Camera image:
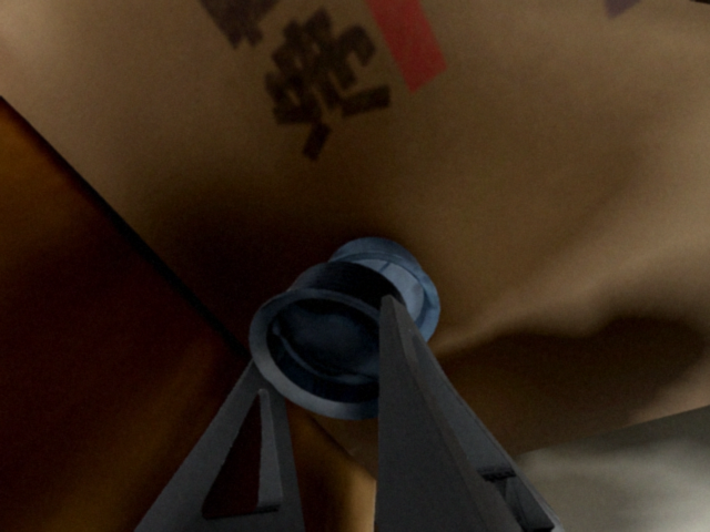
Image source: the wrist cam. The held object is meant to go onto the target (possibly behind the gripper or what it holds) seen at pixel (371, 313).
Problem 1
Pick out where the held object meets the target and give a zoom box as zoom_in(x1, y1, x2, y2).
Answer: zoom_in(200, 150, 500, 450)
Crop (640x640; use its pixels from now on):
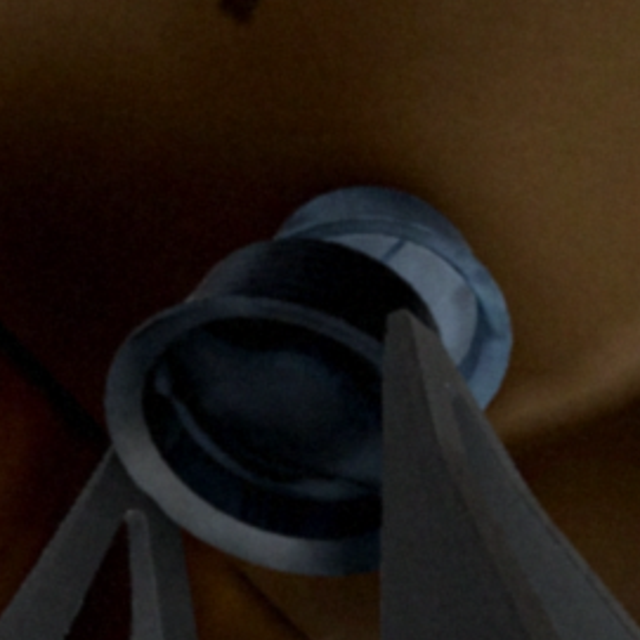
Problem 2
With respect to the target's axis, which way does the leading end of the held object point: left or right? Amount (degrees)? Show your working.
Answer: Leading end at x=316, y=349
30 mm back along its center line: x=281, y=435
If it were straight, that would be at x=299, y=431
The difference has a component of 17.6 px left
At about 4.67 px/mm, that's 17.6 / 4.67 = 3.8 mm
Its back end leans asin(3.8 / 30) = 7° that way, so its leading end points right
=> Right, 7°
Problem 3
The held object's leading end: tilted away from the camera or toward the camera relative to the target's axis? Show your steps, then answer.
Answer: Leading end at x=316, y=349
30 mm back along its center line: x=281, y=435
If it were straight, that would be at x=299, y=431
The difference has a component of 6.9 px away from the camera
At about 3.56 px/mm, that's 6.9 / 3.56 = 1.9 mm
Its back end leans asin(1.9 / 30) = 4° that way, so its leading end points toward the camera
=> Toward
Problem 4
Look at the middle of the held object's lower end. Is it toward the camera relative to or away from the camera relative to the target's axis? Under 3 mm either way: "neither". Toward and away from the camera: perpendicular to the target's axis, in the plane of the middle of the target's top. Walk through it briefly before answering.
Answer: Leading end at x=316, y=349, target at x=365, y=348
Gap along the axis ≈ 5.2 mm
Pushed straight on, it lands at x=318, y=338
Its miss has a component of 3.7 px toward the camera
Scale that way ≈ 3.12 px/mm
Offset = 3.7 / 3.12 = 1.2 mm
=> neither
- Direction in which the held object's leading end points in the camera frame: [0.22, -0.46, 0.86]
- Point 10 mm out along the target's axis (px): x=363, y=371
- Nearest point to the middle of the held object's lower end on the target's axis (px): x=364, y=360
